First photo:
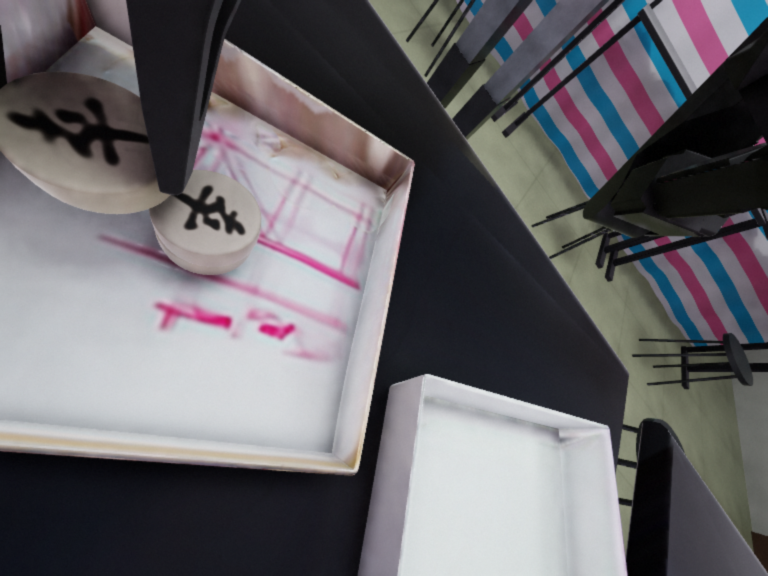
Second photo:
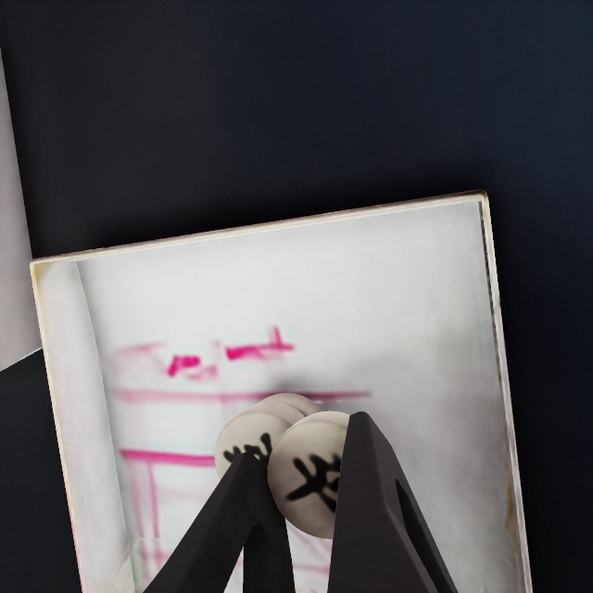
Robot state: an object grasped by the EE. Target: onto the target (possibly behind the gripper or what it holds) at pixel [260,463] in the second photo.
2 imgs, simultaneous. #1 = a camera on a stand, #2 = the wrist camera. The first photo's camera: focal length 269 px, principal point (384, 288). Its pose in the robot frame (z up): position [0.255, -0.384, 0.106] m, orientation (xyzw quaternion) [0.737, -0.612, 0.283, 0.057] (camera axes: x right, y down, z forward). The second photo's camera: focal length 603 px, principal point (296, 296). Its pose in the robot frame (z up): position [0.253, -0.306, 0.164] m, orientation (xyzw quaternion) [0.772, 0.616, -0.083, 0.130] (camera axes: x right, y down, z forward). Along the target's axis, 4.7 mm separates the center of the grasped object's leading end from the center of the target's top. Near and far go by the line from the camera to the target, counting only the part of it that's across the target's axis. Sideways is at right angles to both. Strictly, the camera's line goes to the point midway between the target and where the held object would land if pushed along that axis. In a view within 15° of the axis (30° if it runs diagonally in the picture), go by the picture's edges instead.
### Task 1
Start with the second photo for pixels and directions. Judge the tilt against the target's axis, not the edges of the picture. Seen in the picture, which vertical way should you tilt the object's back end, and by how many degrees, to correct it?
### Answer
Down, 3°
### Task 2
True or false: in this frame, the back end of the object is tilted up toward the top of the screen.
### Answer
True
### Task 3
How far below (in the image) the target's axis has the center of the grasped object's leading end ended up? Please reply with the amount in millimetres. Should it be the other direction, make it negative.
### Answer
-3.3
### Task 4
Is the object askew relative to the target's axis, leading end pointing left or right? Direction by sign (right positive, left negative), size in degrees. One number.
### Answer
2
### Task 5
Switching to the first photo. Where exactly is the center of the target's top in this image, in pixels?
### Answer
(209, 210)
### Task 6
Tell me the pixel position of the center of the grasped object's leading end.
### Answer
(110, 162)
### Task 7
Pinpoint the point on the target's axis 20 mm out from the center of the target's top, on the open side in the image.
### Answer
(205, 163)
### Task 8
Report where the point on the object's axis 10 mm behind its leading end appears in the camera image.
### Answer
(91, 132)
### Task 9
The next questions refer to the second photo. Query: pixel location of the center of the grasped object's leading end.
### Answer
(334, 466)
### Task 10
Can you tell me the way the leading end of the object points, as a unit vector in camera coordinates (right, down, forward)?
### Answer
[0.31, -0.04, 0.95]
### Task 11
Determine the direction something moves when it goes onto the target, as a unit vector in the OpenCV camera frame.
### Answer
[0.29, -0.10, 0.95]
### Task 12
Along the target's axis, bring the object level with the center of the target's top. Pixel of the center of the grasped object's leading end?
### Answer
(339, 458)
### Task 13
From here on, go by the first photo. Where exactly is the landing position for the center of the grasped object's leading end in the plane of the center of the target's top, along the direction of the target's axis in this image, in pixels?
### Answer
(117, 174)
